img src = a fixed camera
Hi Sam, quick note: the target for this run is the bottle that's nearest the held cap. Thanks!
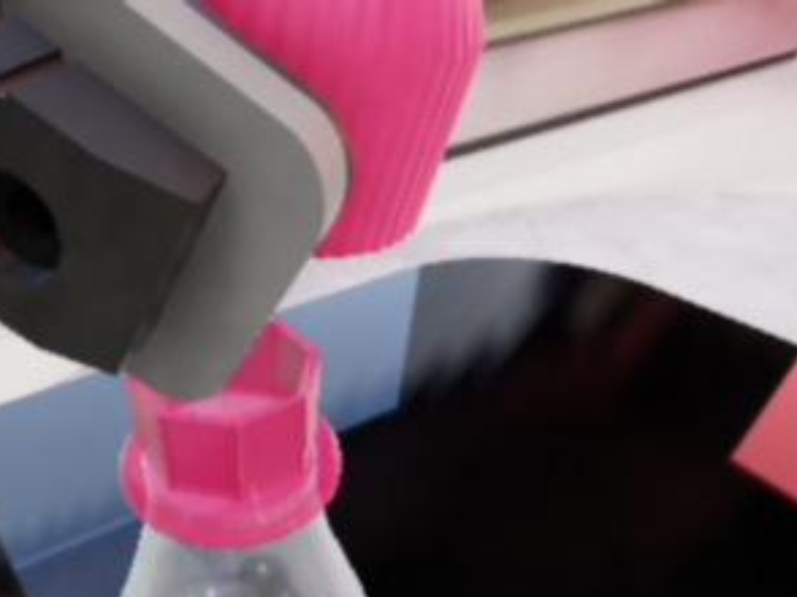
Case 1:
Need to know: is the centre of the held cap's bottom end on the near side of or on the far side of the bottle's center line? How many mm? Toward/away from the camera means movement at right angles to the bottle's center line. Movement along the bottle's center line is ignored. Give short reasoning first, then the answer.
Bottom at (254,169), bottle at (223,363)
Gap along the axis ≈ 26.5 mm
Pushed straight on, it lands at (259,408)
Its miss has a component of 46.3 px to the near side
Scale that way ≈ 4.99 px/mm
Offset = 46.3 / 4.99 = 9.3 mm
=> near side, 9.3 mm
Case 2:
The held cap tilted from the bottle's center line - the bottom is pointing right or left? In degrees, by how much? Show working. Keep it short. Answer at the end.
Bottom at (254,169)
10 mm back along its center line: (277,34)
If it were straight, that would be at (250,32)
The difference has a component of 26.4 px right
At about 12.97 px/mm, that's 26.4 / 12.97 = 2.0 mm
Its back end leans asin(2.0 / 10) = 12° that way, so its bottom points left
=> left, 12°
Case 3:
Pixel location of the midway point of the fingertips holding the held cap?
(280,160)
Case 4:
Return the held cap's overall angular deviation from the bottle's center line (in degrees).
12°
